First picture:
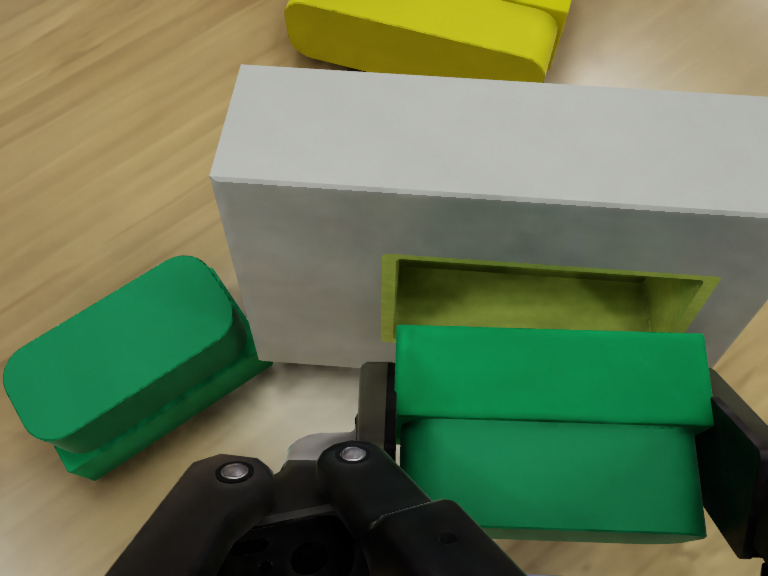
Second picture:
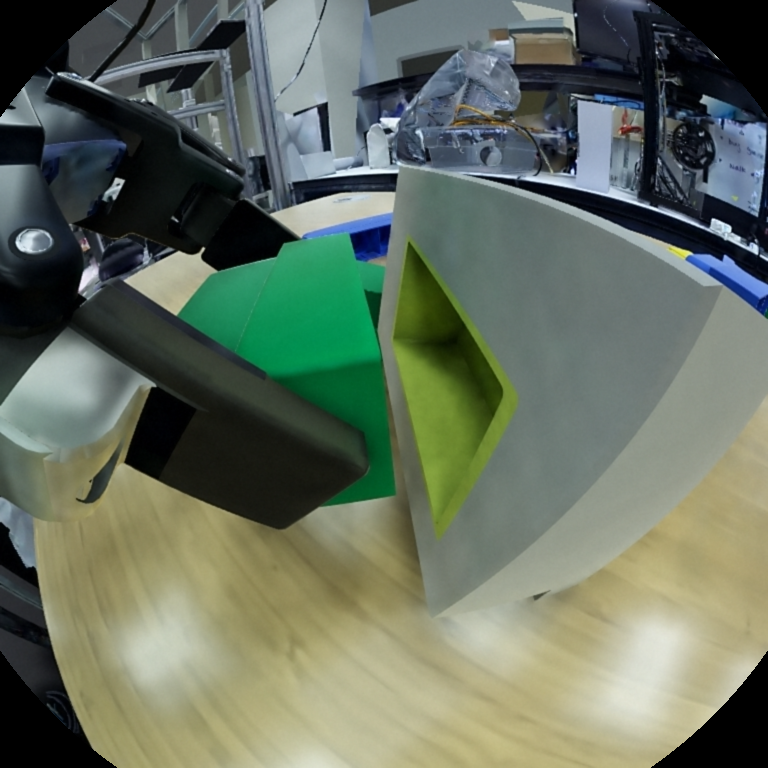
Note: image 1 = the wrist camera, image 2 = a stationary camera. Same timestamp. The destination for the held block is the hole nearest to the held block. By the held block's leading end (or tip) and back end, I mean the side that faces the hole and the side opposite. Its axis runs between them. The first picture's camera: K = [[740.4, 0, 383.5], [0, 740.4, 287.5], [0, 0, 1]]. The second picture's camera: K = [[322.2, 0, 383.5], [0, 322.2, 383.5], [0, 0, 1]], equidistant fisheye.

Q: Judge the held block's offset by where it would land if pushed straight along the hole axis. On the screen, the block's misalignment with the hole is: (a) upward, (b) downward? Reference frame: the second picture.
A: (a) upward
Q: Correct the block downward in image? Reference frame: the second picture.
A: Yes
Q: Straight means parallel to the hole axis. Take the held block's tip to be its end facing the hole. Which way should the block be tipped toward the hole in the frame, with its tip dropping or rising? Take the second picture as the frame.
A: dropping
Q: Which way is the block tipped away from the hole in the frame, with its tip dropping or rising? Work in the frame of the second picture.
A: rising
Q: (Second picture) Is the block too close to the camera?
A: Yes.
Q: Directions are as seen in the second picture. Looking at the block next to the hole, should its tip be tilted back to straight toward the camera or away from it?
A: Its tip should be tilted back away from the camera.
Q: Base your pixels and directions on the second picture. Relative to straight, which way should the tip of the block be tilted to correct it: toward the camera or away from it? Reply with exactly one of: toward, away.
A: away
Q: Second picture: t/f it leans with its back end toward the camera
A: false
